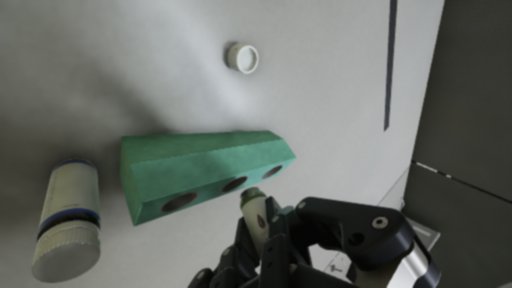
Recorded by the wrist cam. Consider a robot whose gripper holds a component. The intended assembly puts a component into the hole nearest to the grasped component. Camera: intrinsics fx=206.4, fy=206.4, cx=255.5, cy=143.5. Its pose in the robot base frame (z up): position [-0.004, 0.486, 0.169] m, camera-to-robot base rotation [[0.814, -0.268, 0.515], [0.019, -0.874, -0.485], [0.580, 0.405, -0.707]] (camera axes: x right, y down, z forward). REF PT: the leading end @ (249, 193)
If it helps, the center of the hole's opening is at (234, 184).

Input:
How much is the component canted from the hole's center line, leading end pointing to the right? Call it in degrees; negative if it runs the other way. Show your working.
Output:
Leading end at (249, 193)
30 mm back along its center line: (263, 225)
If it were straight, that would be at (267, 226)
The difference has a component of 3.1 px to the left
At about 1.28 px/mm, that's 3.1 / 1.28 = 2.4 mm
Its rear end leans asin(2.4 / 30) = 5° that way, so its leading end points to the right
=> 5
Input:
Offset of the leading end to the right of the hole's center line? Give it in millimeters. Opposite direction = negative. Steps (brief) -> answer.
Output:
Leading end at (249, 193), hole at (234, 184)
Gap along the axis ≈ 12.2 mm
Pushed straight in, it lands at (243, 181)
Its miss has a component of 8.6 px to the right
Scale that way ≈ 1.16 px/mm
Offset = 8.6 / 1.16 = 7.4 mm
=> 7.4
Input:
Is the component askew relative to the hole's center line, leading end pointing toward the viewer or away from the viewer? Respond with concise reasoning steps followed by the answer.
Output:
If it were straight, the component would be seen about 79° from end-on
It's seen about 60° from end-on
Its rear end leans 79 - 60 = 19° toward the viewer, so its leading end points away from the viewer
=> Away
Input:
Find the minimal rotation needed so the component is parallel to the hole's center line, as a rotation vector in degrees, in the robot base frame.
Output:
[15, 10, 6]
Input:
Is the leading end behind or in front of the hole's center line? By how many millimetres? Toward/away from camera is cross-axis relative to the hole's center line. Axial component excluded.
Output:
Can't tell exactly from this view: probably between 6.0 mm in front and 8.0 mm behind. I'd look again from closer, or from another side.
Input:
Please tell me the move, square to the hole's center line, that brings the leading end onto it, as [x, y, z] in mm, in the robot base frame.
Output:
[-9.3, 2.3, 1.3]
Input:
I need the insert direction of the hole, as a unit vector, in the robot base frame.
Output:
[0.00, 0.50, -0.87]
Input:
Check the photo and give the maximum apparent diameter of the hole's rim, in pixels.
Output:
29 px
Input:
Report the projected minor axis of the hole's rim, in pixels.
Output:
8 px
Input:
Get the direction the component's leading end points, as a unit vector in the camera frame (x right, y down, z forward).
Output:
[-0.38, -0.65, 0.66]
